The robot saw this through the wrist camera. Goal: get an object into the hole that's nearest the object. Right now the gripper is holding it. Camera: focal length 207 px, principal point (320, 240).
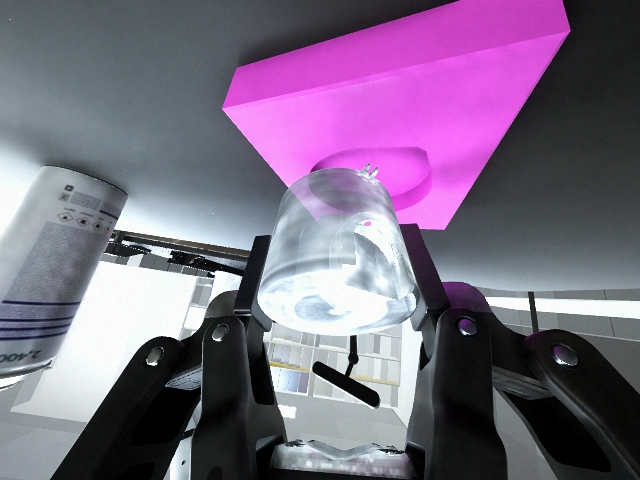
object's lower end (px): (337, 216)
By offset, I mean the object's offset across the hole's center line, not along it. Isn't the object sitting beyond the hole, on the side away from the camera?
Yes
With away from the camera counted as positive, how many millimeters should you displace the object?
-4.4 mm
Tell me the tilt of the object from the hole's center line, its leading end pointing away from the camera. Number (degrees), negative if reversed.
25.0
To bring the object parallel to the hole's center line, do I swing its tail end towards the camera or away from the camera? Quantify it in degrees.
25.0° away
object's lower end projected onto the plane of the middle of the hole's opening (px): (340, 190)
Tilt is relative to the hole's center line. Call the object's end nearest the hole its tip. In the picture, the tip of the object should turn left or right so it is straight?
right
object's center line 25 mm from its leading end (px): (338, 253)
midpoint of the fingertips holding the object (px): (335, 236)
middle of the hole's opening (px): (368, 187)
